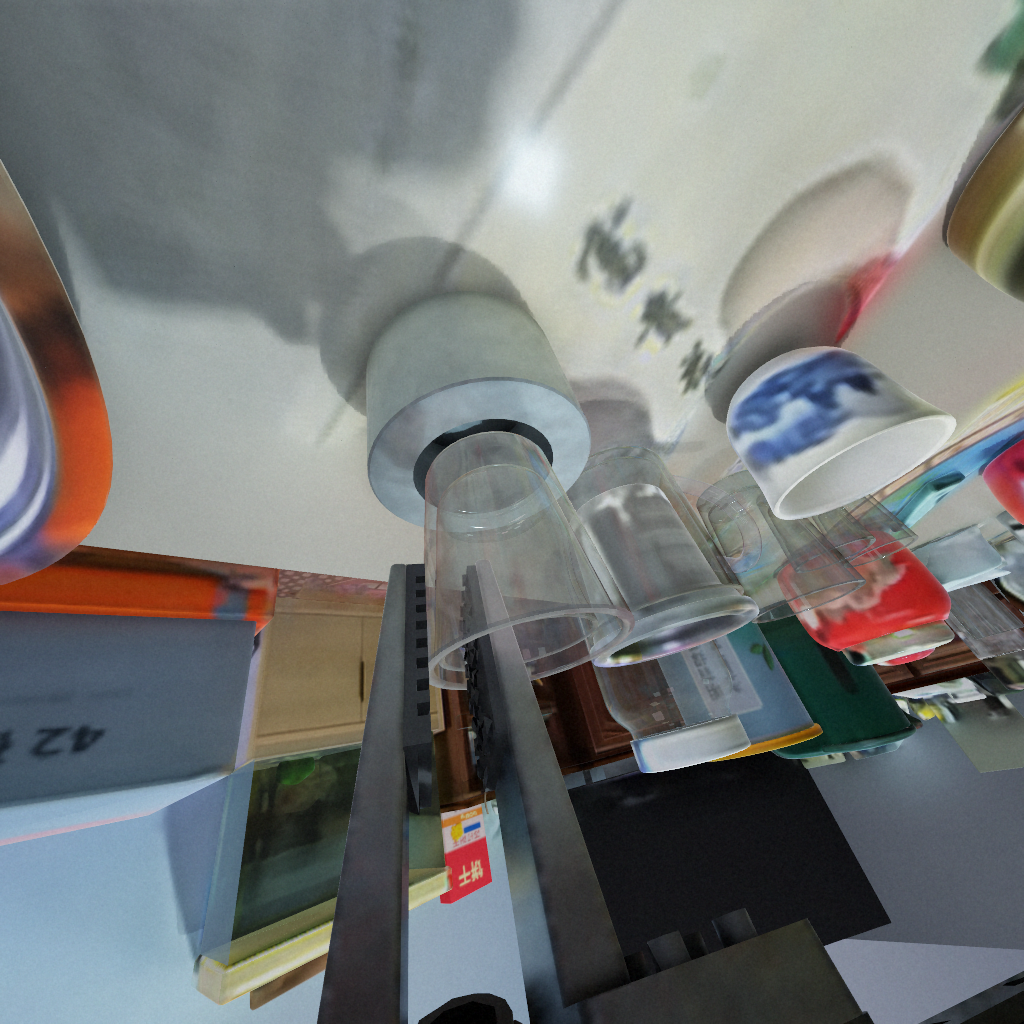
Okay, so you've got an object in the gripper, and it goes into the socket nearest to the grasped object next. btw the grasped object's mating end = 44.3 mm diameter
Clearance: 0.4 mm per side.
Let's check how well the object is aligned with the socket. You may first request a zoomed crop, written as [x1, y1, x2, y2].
[290, 400, 650, 760]
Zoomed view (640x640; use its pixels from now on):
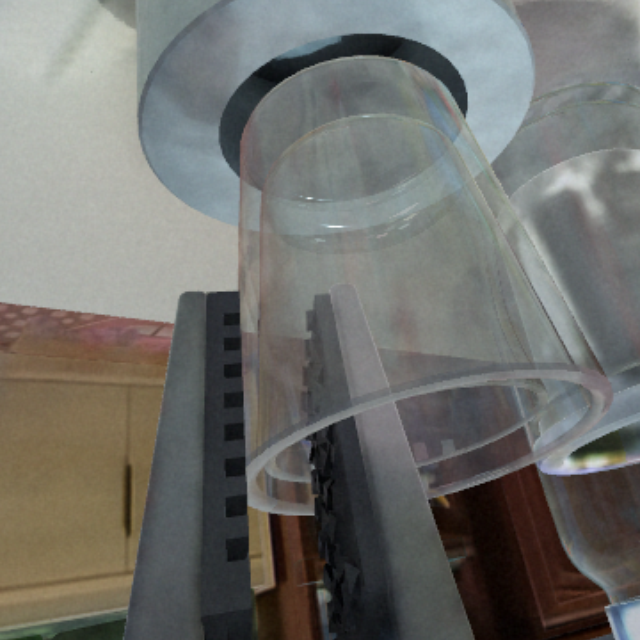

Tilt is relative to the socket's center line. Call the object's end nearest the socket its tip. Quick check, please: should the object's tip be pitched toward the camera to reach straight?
Yes

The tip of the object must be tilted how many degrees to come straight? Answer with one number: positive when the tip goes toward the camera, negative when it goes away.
+3°

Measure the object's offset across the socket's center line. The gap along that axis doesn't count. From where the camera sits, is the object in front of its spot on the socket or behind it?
in front

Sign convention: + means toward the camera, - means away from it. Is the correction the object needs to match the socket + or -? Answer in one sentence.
The correction is -.

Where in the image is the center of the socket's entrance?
(347, 130)

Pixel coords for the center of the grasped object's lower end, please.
(350, 136)

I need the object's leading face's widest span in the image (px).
217

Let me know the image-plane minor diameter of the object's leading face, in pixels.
147

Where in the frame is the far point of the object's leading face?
(365, 199)

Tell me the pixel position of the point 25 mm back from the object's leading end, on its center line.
(380, 254)

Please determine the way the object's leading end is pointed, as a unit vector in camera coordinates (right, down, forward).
[-0.22, -0.78, 0.59]

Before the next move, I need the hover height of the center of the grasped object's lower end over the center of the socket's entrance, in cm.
0.31

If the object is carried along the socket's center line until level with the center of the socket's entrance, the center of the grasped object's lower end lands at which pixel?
(347, 123)

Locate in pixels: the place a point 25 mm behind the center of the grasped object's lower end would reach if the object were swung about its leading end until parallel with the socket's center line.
(380, 259)
